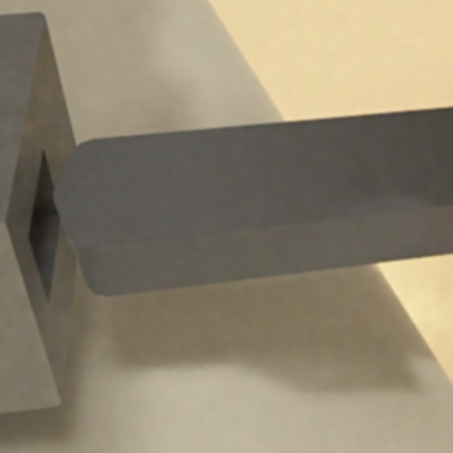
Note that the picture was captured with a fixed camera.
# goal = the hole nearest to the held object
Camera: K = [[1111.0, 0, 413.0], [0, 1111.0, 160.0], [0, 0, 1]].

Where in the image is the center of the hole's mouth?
(45, 225)
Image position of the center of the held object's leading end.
(62, 221)
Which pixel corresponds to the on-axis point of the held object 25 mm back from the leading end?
(248, 201)
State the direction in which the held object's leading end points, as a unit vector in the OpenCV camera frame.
[-0.99, 0.10, -0.12]
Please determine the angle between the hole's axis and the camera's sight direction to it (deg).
78
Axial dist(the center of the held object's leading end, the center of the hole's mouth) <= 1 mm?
no
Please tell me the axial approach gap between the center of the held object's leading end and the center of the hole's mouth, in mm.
2.6
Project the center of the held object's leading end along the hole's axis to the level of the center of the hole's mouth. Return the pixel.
(42, 223)
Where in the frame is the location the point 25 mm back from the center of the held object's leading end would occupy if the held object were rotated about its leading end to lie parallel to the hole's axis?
(248, 203)
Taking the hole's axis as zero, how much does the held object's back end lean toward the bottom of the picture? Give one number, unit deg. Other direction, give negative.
0
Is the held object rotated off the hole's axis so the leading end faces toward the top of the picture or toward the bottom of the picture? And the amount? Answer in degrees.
0 deg
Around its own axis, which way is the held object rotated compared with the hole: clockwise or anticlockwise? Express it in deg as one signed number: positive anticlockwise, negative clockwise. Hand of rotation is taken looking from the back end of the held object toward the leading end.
13
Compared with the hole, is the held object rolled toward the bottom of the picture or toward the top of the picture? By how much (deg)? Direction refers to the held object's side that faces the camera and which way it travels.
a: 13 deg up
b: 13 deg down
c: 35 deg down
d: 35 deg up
b
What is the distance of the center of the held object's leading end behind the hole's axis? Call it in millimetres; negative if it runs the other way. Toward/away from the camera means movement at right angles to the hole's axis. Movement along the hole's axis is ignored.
-1.8
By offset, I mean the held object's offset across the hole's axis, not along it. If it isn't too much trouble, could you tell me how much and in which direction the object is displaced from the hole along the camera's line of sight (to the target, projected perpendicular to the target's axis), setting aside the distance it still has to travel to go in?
1.8 mm toward the camera
